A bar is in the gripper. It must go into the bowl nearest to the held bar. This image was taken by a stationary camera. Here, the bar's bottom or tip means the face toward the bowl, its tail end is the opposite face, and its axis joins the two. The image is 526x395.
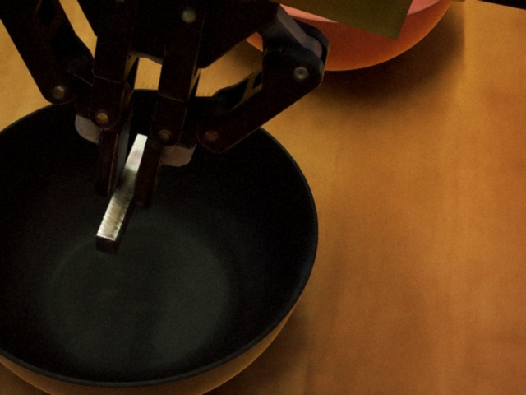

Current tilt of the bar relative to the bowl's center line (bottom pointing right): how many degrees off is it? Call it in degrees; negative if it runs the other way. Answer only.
-5
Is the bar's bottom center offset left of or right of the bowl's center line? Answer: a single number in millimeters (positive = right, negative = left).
-1
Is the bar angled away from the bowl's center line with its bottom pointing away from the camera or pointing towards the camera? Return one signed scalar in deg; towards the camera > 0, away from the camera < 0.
-9
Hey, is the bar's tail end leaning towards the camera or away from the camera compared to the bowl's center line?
Towards
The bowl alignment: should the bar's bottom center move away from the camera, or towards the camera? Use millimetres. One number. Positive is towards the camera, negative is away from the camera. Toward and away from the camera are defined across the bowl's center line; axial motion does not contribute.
1
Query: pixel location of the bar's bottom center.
(126, 199)
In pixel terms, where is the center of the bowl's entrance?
(130, 218)
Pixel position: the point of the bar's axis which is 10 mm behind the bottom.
(127, 187)
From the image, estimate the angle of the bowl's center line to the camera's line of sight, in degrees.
39 deg
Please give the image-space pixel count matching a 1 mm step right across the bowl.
2.2
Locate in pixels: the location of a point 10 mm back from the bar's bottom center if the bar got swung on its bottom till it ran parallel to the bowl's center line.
(125, 184)
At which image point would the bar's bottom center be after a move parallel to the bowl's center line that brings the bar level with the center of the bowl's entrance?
(128, 217)
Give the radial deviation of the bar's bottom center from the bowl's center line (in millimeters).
1 mm
